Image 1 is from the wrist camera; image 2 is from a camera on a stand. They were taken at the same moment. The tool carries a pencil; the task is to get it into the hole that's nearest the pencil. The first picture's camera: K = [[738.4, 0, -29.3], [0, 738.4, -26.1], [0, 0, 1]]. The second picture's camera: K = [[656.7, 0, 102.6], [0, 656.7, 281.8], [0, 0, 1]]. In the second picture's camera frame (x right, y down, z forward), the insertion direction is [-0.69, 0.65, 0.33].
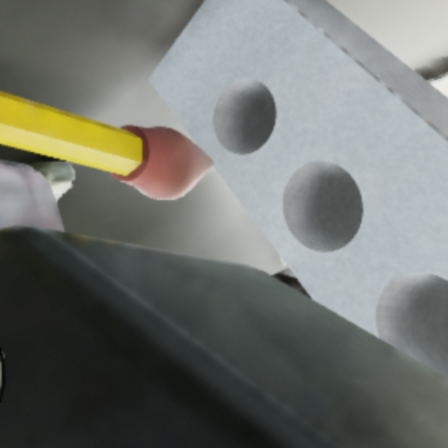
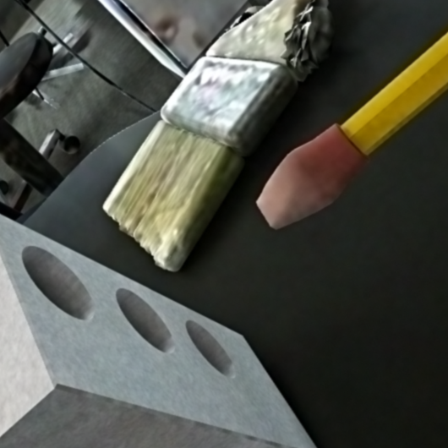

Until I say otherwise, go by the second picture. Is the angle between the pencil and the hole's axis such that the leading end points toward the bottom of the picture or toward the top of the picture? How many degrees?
1 degree up
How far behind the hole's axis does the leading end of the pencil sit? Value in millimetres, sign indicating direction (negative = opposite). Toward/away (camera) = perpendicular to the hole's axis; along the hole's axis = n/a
2
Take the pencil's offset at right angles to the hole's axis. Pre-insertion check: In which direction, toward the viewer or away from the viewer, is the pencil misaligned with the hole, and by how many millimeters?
Away from the viewer, 2 mm
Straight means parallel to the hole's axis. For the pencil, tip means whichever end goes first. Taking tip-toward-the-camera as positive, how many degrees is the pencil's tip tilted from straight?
-9 degrees
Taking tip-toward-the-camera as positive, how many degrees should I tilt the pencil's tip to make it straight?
9 degrees
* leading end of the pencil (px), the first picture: (199, 173)
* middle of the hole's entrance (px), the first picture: (320, 205)
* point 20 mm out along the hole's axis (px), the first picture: (254, 189)
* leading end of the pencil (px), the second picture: (265, 216)
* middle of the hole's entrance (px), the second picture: (145, 320)
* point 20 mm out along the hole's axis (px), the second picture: (215, 258)
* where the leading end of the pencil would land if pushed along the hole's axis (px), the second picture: (149, 319)
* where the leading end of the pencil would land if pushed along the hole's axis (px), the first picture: (311, 201)
